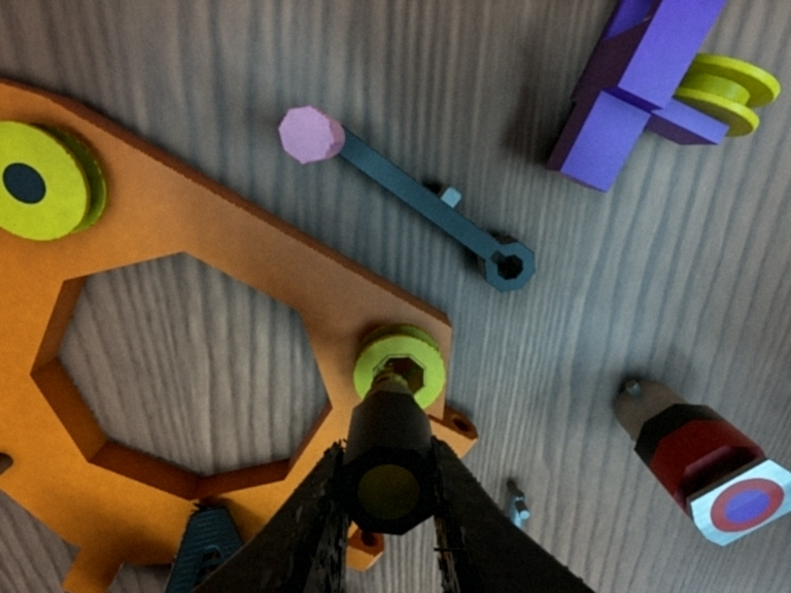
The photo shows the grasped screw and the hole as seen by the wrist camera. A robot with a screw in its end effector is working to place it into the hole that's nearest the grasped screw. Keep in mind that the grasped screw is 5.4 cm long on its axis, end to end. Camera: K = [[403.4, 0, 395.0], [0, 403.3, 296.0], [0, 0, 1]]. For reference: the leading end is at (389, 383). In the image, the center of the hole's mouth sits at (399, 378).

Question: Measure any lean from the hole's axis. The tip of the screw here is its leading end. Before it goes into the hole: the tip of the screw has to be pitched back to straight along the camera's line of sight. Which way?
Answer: Toward the lens
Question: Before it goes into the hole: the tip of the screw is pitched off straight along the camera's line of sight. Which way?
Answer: Away from the lens
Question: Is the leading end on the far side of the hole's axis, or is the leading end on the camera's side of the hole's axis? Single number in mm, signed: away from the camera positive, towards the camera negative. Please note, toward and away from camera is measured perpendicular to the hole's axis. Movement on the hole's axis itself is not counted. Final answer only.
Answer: -5.9
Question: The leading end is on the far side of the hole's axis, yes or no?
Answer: No
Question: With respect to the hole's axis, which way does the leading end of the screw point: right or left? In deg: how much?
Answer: 1 degree right
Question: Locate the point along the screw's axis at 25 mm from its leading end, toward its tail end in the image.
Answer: (389, 421)
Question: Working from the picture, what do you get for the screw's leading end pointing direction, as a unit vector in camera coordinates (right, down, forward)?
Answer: [-0.01, -0.21, 0.98]
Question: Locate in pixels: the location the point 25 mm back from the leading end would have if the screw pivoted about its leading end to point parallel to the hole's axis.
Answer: (392, 434)
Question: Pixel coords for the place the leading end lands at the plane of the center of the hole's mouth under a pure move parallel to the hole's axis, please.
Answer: (388, 365)
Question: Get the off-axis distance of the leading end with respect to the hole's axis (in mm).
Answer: 7.0
